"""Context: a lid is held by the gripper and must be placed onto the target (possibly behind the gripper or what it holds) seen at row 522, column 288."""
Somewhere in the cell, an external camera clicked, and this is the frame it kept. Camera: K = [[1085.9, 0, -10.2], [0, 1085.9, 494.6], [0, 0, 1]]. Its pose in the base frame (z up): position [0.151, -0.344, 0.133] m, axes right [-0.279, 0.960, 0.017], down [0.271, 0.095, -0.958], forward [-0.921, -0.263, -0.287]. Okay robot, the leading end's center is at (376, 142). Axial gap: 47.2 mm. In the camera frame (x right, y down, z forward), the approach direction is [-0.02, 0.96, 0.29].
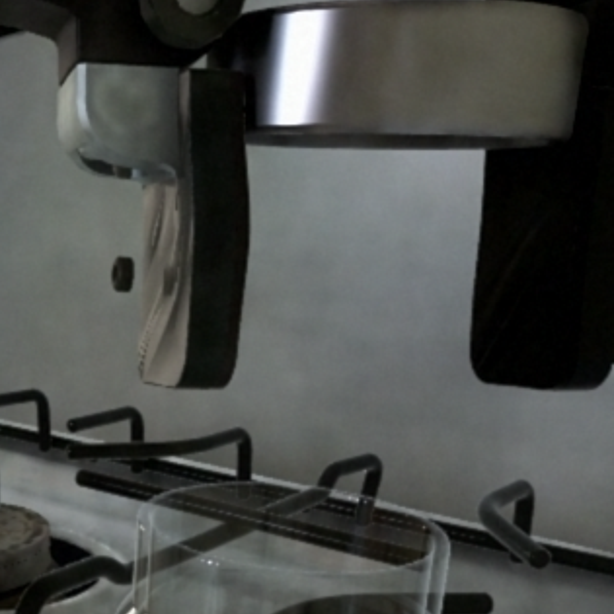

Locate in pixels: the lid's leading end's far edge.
(372, 149)
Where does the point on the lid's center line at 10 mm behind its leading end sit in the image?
(385, 59)
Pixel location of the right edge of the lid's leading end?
(567, 144)
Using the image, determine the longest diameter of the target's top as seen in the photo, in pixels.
315
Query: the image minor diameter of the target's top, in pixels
89
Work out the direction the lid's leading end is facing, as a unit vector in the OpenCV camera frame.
[-0.02, 0.96, 0.27]
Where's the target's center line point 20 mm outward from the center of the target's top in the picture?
(304, 369)
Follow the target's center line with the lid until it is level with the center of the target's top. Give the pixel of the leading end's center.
(336, 492)
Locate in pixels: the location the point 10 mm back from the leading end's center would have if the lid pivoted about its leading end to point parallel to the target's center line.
(385, 59)
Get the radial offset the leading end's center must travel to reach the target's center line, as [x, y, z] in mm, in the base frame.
[16.5, -6.2, 0.0]
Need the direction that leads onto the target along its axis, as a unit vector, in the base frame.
[0.00, 0.00, -1.00]
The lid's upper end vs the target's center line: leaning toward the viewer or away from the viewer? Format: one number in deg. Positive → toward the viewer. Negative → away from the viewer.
-1
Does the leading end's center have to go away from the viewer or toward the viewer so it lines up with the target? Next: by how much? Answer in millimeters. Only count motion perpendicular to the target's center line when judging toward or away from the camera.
16.6 mm toward
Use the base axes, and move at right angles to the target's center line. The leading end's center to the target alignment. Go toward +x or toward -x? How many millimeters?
16.5 mm +x
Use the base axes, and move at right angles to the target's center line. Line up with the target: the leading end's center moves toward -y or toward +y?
-y
